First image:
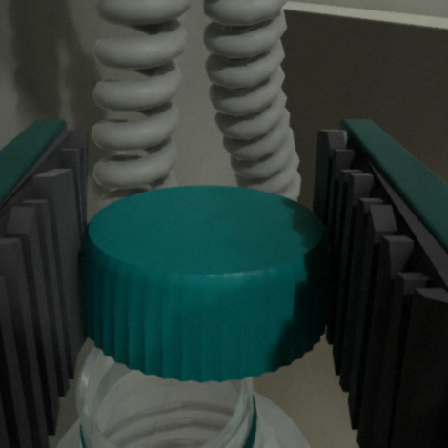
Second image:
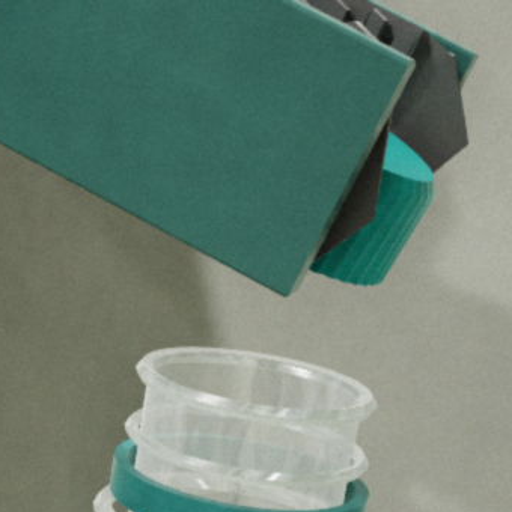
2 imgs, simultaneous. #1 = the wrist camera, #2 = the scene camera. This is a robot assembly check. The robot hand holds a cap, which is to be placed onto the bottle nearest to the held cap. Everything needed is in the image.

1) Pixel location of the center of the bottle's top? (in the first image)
(164, 377)
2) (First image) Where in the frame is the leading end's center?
(205, 305)
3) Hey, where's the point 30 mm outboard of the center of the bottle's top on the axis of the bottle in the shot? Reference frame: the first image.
(148, 246)
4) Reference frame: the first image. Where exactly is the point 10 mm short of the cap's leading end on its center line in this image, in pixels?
(205, 235)
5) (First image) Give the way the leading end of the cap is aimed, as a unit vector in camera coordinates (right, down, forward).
[-0.01, 0.96, 0.29]
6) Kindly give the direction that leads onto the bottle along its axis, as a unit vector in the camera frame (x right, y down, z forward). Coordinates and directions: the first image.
[0.01, 0.77, 0.64]
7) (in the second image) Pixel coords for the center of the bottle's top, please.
(257, 376)
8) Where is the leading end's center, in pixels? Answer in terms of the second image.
(256, 202)
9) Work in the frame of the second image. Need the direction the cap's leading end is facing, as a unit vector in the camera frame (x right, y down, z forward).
[-0.48, 0.79, 0.38]
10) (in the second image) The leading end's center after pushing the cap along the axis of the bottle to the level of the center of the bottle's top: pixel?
(226, 384)
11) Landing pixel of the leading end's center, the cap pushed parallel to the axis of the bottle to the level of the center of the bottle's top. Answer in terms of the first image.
(208, 387)
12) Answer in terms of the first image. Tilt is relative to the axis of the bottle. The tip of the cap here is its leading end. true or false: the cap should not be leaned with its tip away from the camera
false
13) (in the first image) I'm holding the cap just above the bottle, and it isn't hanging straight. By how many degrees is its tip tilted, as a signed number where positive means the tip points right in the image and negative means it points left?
-3.4°
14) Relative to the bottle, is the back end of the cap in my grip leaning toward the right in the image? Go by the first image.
Yes
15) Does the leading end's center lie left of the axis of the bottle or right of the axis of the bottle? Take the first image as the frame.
Right
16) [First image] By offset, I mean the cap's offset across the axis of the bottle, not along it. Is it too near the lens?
Yes
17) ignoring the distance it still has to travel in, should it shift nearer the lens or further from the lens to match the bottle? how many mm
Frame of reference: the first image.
further from the lens, 2.4 mm
